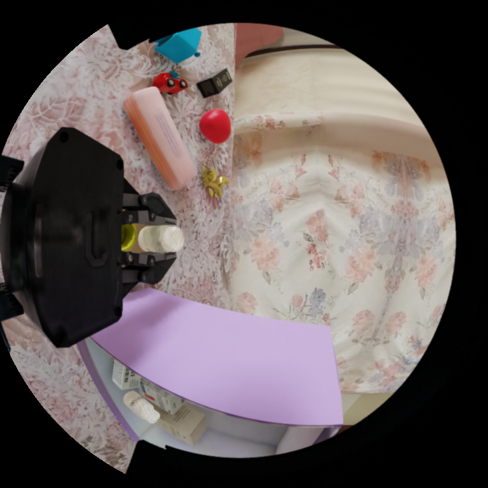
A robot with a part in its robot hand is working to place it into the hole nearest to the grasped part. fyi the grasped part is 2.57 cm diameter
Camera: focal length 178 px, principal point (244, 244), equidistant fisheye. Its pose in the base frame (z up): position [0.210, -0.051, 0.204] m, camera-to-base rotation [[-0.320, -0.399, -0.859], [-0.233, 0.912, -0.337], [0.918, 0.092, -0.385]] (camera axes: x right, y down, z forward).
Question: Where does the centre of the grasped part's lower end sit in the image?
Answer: (147, 239)
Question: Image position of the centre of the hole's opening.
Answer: (123, 234)
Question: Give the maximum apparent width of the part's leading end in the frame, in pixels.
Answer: 25
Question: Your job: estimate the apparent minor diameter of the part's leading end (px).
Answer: 19
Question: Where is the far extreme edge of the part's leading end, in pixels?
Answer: (156, 240)
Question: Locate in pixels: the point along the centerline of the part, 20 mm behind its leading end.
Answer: (159, 239)
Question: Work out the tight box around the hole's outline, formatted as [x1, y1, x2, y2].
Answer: [110, 219, 134, 249]
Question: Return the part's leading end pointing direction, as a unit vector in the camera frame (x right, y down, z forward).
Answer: [-0.92, -0.03, 0.40]
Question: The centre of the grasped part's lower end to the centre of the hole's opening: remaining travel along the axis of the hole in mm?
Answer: 13 mm
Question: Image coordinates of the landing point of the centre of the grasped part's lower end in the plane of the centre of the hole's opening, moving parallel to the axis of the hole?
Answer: (140, 238)
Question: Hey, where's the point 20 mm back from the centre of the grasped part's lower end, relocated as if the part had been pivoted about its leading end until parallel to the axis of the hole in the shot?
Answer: (159, 240)
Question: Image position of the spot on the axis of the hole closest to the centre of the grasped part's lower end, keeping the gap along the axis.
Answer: (129, 235)
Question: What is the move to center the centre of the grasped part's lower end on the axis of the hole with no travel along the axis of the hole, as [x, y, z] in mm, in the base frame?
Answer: [22.0, 6.7, 0.0]
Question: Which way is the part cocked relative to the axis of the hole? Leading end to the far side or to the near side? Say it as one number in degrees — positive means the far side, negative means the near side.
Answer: 1
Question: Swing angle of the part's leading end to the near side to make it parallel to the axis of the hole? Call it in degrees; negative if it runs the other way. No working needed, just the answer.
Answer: 1
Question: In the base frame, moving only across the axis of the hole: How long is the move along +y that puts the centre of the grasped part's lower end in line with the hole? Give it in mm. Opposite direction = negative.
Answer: 7
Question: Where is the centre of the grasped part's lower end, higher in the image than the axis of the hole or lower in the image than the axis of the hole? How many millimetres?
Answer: 1 mm lower
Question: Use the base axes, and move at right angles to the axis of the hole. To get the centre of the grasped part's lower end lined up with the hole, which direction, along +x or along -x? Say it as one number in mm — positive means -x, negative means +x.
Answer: -22
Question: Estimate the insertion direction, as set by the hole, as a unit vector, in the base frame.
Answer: [0.00, 0.00, -1.00]
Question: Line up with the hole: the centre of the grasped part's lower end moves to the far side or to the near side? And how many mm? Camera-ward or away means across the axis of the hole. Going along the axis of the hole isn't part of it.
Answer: 23 mm to the near side
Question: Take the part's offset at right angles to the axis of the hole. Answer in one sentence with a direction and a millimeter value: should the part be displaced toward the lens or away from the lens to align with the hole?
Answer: It should be displaced 23 mm toward the lens.
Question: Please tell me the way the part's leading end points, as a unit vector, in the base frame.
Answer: [-0.04, 0.06, -1.00]
